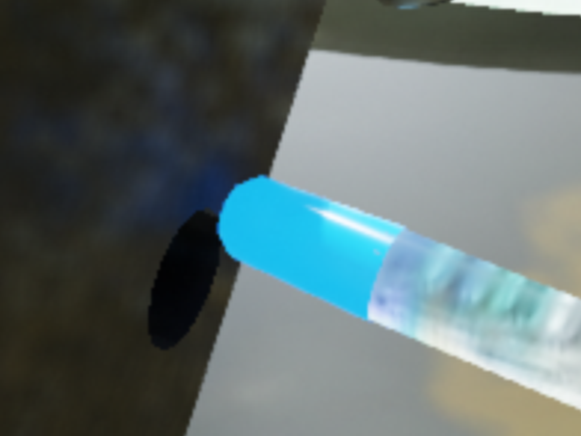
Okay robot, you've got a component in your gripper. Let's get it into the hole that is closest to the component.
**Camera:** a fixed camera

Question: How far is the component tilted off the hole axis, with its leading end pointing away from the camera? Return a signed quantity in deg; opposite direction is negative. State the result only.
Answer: -3
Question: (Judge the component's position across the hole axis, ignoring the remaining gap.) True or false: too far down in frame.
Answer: False
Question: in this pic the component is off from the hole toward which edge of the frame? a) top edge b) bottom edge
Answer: a
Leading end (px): (231, 210)
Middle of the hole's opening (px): (185, 279)
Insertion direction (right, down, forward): [-0.91, -0.27, 0.32]
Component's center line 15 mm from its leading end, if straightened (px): (389, 265)
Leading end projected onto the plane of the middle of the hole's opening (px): (209, 202)
